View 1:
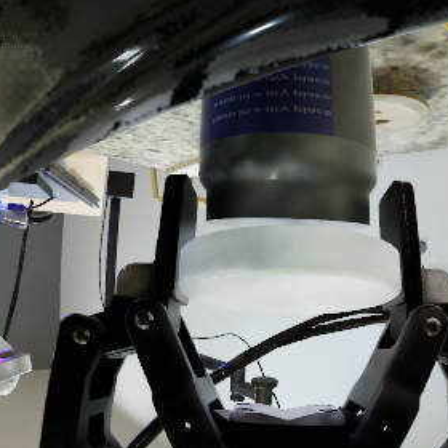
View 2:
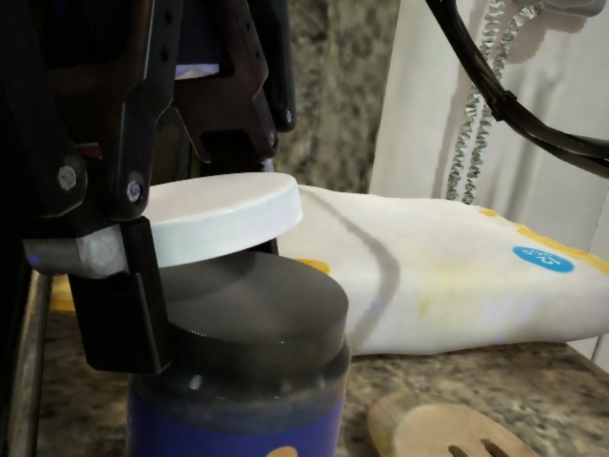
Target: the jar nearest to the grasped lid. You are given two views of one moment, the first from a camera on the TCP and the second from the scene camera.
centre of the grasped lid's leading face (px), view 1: (289, 263)
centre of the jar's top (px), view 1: (288, 226)
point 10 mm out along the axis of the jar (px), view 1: (287, 255)
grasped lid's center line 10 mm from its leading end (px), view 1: (289, 295)
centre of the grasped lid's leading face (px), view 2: (190, 232)
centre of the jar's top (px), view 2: (248, 288)
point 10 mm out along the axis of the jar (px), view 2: (251, 256)
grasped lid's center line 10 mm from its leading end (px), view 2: (183, 199)
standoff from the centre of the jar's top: 12 mm
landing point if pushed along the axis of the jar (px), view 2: (188, 271)
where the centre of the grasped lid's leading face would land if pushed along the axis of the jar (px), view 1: (290, 221)
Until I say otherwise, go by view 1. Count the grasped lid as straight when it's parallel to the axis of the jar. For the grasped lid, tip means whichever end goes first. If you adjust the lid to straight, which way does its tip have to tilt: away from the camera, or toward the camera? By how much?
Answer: Toward the camera, 16 degrees
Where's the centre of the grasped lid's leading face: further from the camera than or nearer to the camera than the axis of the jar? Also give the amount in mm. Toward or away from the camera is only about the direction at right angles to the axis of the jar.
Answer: 20 mm nearer
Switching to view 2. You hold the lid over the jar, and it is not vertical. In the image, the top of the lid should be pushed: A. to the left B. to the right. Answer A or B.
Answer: B
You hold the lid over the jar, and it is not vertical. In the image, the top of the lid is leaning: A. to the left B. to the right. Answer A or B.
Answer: A
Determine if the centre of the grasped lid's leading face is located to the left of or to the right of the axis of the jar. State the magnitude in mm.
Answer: 18 mm left
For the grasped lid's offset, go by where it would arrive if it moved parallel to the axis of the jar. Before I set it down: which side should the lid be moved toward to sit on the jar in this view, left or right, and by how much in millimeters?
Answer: Right, 18 millimeters
